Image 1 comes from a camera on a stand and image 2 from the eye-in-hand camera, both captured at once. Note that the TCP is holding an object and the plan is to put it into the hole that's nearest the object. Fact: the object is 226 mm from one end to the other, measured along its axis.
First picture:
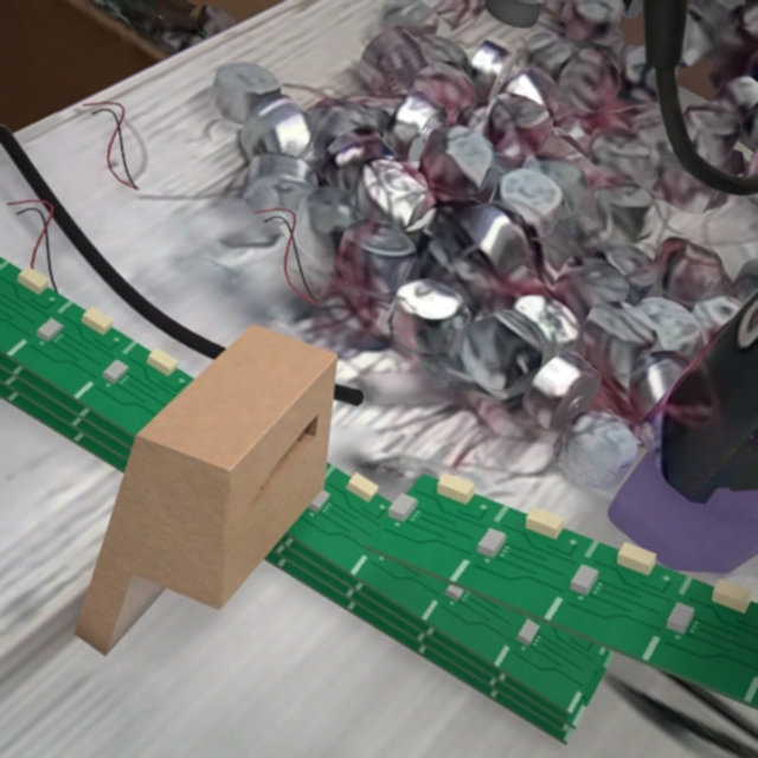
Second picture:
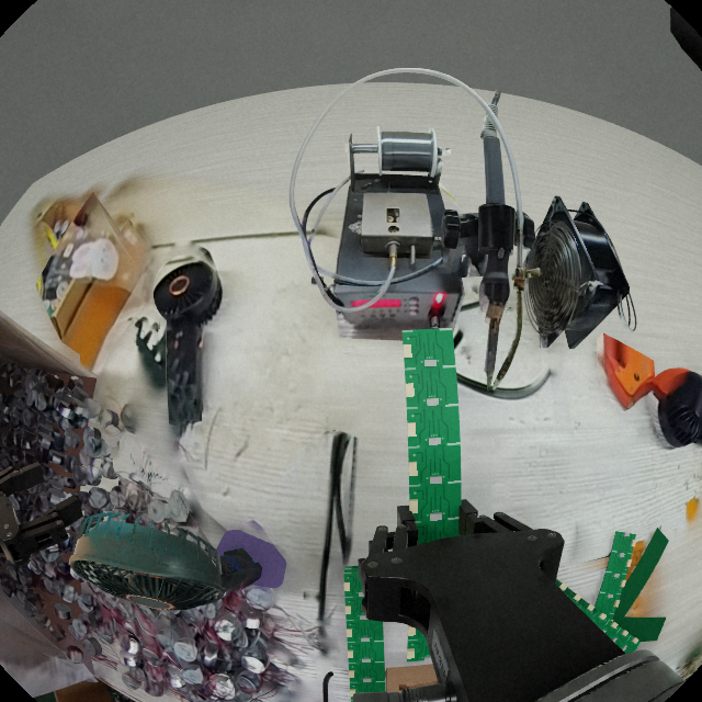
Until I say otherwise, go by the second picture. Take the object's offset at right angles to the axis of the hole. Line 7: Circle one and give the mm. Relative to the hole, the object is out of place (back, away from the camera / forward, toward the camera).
Forward, toward the camera, 1.7 mm
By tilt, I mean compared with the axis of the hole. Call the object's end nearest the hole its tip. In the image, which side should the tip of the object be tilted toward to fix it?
Right
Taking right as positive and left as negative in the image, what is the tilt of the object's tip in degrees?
-2°
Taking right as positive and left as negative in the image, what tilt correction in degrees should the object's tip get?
2°
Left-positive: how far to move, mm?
3.9 mm
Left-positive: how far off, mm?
-3.9 mm
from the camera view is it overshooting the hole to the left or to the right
to the right
